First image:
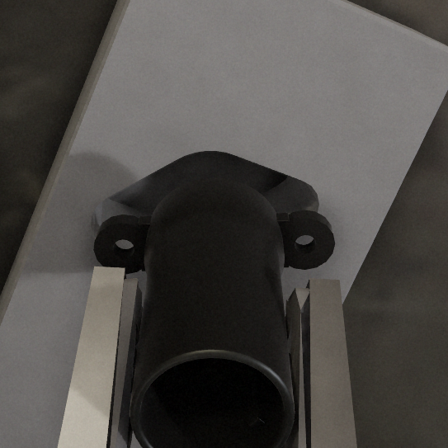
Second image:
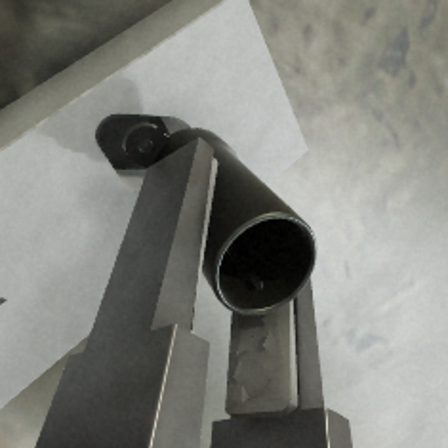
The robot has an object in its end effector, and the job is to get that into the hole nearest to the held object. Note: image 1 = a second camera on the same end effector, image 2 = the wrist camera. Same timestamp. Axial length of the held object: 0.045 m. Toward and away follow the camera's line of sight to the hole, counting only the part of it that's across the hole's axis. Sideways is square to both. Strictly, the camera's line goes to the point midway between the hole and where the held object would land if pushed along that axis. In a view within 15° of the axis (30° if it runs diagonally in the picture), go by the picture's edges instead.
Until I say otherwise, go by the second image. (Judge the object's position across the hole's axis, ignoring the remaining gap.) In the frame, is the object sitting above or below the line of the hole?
Above

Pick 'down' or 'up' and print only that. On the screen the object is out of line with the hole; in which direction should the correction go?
down

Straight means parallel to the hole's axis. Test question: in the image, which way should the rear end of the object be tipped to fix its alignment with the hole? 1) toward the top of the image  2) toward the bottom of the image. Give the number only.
1

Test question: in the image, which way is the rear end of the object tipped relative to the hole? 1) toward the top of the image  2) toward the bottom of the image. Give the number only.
2

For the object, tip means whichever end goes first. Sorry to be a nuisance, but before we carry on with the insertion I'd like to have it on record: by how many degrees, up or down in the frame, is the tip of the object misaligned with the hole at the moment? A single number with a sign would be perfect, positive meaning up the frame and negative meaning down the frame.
+8°

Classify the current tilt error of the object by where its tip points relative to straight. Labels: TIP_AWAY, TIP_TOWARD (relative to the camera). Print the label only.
TIP_AWAY

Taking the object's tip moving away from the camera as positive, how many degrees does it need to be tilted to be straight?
-6°
